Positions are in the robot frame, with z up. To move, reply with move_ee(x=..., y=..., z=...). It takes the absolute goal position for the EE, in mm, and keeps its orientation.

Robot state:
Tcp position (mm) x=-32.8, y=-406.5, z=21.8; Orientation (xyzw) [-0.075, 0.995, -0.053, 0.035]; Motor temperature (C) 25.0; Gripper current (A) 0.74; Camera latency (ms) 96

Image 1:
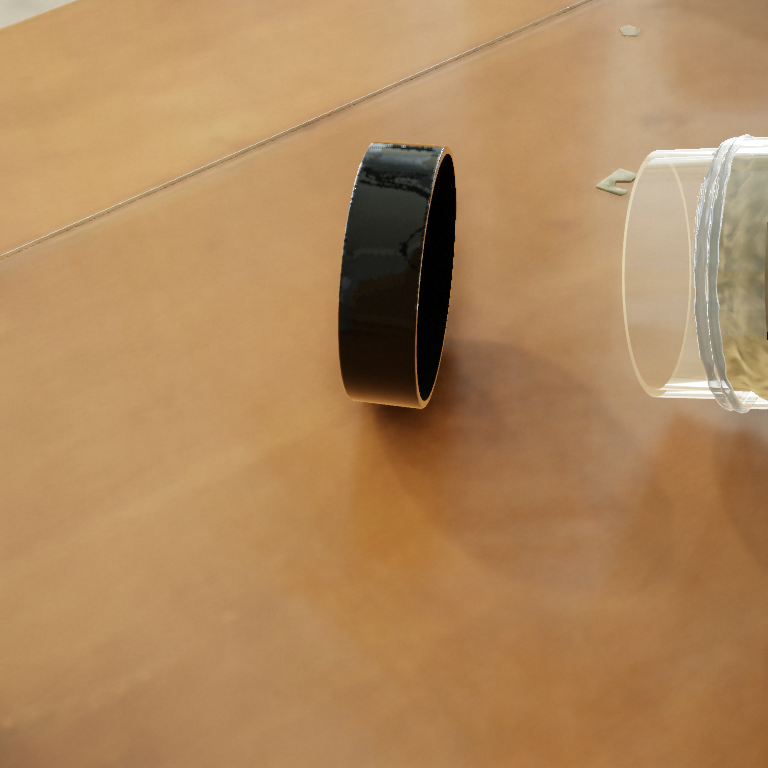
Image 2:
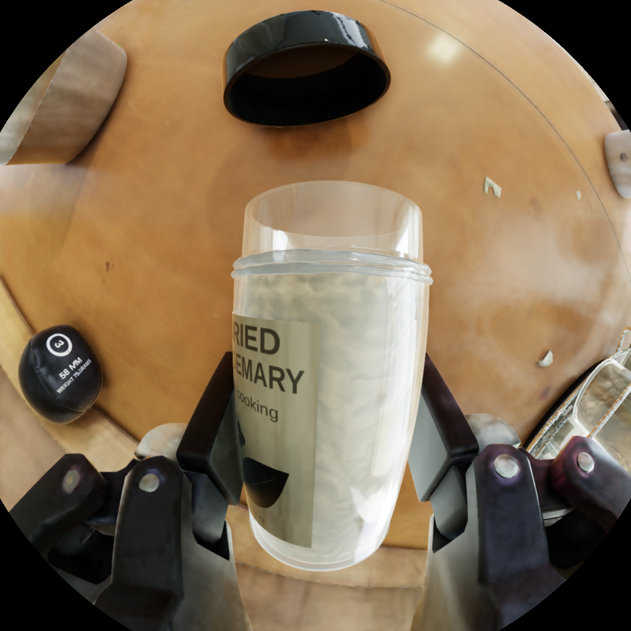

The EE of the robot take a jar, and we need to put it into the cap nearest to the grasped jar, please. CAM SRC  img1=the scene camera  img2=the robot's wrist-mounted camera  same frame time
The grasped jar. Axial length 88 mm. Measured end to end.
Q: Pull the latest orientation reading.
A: [-0.075, 0.995, -0.053, 0.035]
